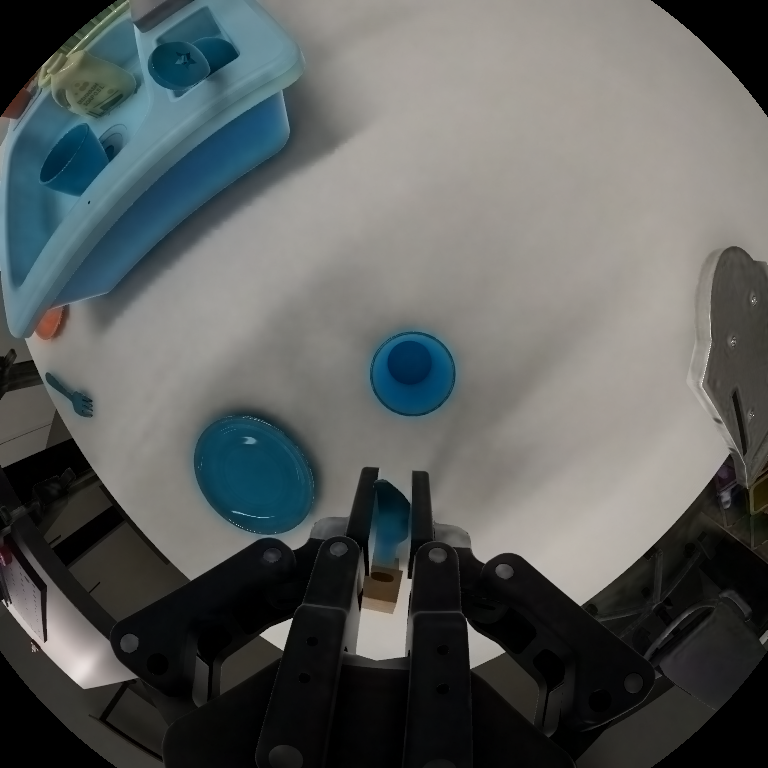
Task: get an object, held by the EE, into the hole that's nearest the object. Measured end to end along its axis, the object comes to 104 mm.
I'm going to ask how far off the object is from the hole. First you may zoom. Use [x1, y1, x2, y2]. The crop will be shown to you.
[340, 530, 440, 630]
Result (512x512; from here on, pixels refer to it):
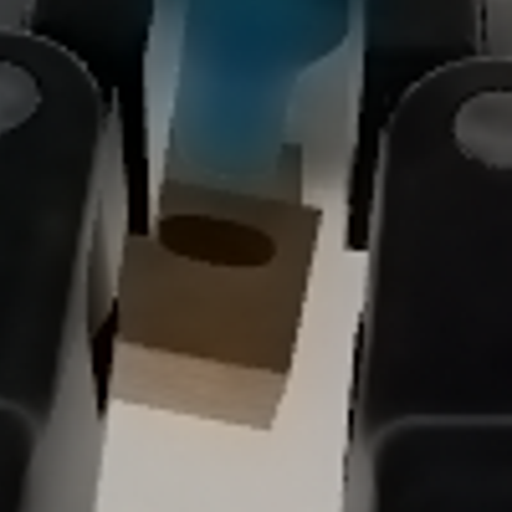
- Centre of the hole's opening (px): (215, 241)
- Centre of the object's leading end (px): (225, 170)
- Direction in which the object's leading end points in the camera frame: [-0.03, 0.73, 0.68]
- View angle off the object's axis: 15 deg
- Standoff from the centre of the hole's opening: 2 mm
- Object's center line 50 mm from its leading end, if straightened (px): (238, 11)
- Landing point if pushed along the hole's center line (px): (225, 174)

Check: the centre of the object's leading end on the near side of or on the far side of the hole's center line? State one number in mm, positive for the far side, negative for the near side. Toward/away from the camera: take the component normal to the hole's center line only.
+9

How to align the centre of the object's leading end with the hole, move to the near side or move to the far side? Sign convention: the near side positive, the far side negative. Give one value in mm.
+9

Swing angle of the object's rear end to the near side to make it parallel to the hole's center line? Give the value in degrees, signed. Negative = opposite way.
-3

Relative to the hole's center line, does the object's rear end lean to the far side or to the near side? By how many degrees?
Near side, 3 deg

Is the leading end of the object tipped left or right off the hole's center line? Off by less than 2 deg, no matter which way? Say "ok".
ok
